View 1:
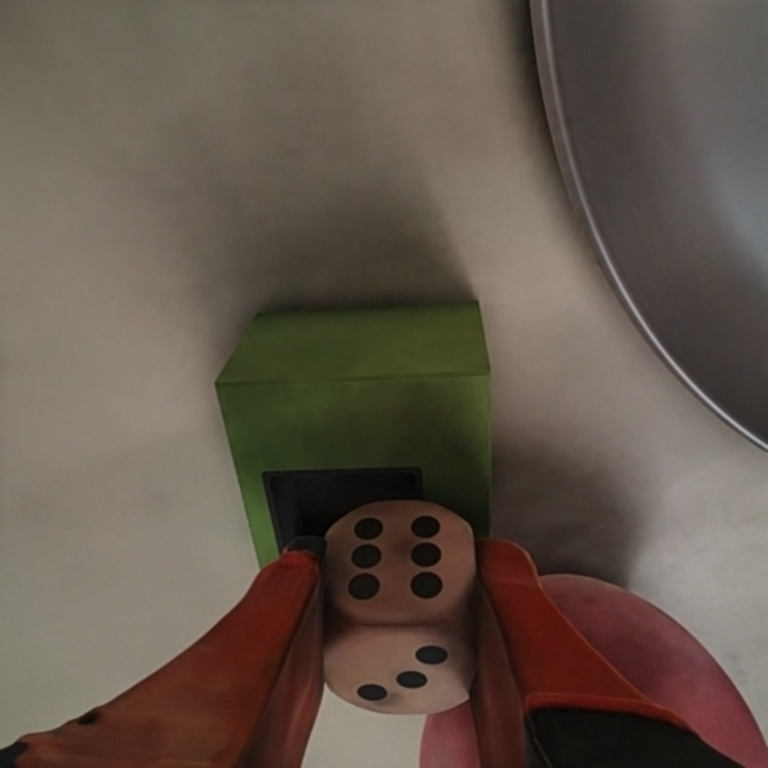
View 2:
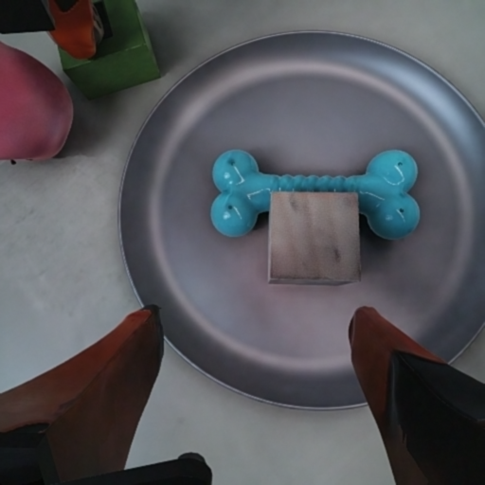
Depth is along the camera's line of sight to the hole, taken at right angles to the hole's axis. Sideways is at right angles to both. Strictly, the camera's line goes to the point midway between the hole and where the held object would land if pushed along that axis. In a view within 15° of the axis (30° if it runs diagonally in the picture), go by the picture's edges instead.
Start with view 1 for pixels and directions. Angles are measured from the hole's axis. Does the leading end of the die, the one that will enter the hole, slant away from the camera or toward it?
toward
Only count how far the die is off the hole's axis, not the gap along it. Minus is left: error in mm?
11.5 mm
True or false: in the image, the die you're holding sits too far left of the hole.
False
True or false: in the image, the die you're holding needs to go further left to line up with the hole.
True
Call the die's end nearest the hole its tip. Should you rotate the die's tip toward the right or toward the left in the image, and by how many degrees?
Toward the right, 1.9°
